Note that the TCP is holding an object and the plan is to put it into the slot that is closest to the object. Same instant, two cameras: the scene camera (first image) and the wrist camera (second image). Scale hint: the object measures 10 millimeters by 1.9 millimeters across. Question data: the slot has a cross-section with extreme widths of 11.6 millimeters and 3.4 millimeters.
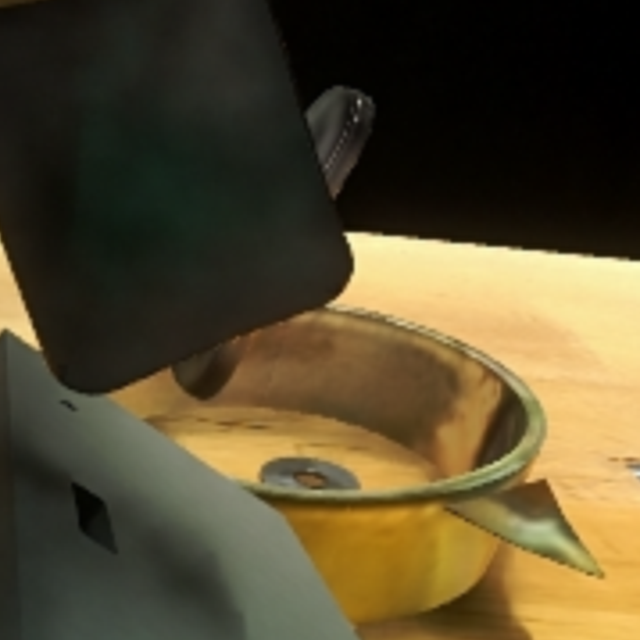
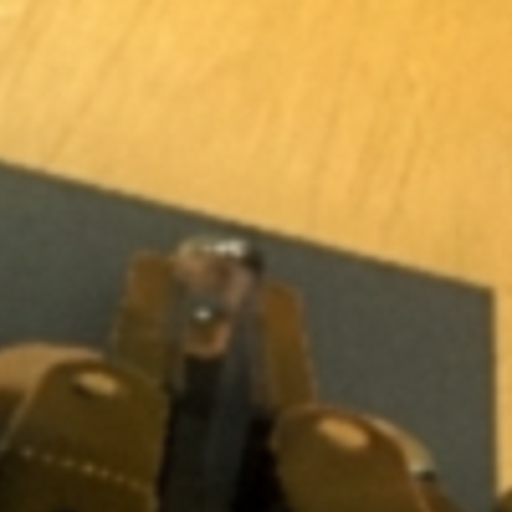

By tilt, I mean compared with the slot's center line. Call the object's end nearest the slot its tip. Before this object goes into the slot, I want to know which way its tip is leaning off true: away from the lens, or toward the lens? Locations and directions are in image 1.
Away from the lens
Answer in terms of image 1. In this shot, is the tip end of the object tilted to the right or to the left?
It's tilted to the right.
